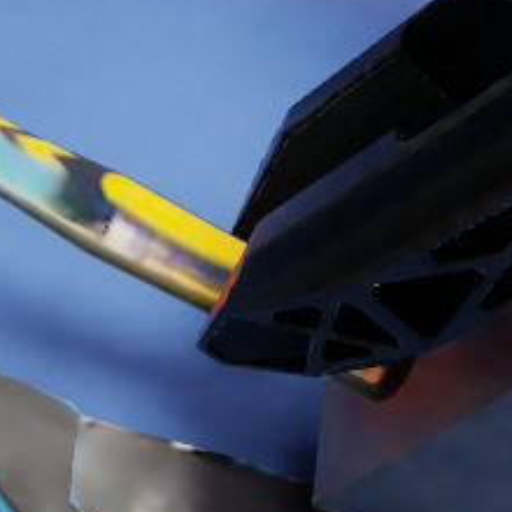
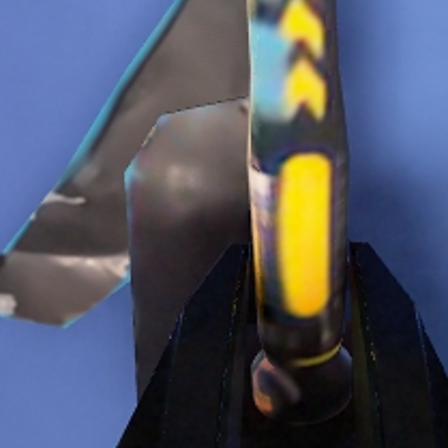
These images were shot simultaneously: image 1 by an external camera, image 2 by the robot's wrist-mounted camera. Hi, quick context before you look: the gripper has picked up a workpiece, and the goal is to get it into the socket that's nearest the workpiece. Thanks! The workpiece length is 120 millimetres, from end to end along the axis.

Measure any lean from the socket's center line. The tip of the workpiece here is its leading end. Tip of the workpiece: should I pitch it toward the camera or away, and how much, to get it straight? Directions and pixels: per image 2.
Away, 2°

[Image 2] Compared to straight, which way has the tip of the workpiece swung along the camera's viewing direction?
Toward the camera

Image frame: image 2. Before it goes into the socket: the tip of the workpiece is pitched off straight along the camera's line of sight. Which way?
Toward the lens

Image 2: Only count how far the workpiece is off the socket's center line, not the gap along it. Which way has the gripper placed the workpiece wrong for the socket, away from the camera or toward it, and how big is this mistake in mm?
Away from the camera, 3 mm.

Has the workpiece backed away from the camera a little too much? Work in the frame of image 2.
Yes
